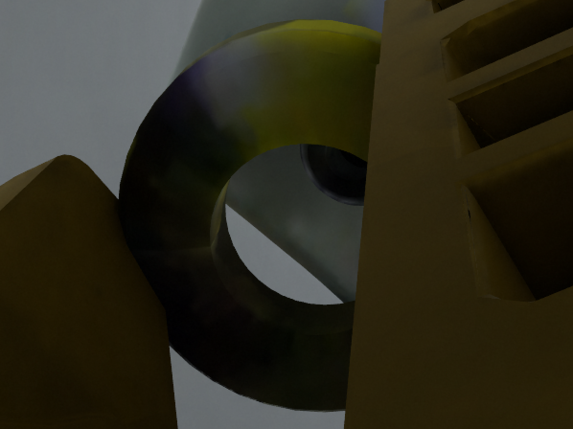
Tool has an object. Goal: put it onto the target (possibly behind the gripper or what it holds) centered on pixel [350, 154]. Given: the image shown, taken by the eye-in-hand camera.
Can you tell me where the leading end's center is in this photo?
(315, 215)
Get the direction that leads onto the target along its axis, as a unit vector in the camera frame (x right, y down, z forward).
[0.23, -0.17, 0.96]
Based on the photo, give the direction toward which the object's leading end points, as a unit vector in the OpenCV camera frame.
[0.14, -0.32, 0.94]
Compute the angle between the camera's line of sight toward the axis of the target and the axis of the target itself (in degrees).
16
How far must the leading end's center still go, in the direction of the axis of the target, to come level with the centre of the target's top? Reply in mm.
15.3 mm
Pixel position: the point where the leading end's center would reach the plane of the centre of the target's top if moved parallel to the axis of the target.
(344, 174)
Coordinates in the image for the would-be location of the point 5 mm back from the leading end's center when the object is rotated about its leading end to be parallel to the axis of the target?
(303, 231)
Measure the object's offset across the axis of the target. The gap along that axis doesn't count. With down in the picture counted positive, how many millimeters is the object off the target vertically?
2.2 mm
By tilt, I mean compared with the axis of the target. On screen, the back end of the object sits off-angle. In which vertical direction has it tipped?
Down
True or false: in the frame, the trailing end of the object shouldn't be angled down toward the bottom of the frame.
True
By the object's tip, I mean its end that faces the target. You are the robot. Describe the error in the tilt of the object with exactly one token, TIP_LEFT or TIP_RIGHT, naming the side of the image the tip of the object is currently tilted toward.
TIP_LEFT
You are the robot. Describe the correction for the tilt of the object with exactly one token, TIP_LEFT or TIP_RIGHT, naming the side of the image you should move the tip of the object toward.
TIP_RIGHT
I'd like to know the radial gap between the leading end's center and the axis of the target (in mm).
2.3
